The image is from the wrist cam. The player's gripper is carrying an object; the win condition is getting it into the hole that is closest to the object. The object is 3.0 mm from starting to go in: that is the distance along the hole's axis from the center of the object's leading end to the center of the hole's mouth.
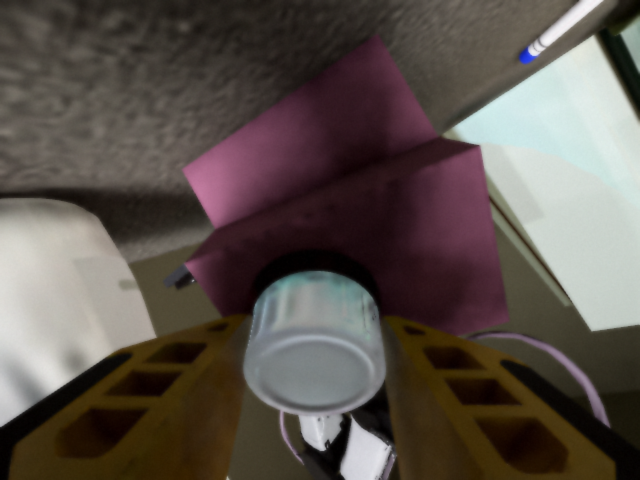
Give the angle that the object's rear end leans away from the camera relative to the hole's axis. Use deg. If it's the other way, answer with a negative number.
+4.0

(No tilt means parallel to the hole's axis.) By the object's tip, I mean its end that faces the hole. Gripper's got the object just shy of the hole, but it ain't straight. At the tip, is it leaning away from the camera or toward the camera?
Toward

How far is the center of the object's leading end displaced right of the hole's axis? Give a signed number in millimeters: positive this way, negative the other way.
+0.6

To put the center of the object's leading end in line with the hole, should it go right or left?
left

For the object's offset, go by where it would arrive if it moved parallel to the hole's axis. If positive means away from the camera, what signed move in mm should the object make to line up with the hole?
-3.3 mm

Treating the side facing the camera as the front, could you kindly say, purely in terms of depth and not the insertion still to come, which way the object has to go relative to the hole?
Toward the front

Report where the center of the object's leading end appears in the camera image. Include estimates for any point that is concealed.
(316, 321)

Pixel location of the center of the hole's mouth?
(314, 308)

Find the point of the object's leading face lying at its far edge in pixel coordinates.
(314, 362)

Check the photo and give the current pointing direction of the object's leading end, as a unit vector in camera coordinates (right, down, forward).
[0.01, -0.48, 0.88]

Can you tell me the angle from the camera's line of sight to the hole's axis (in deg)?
38.8 degrees

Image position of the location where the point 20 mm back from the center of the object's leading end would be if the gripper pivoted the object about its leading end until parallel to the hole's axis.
(314, 366)

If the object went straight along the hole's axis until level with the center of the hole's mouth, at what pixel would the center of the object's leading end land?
(316, 315)
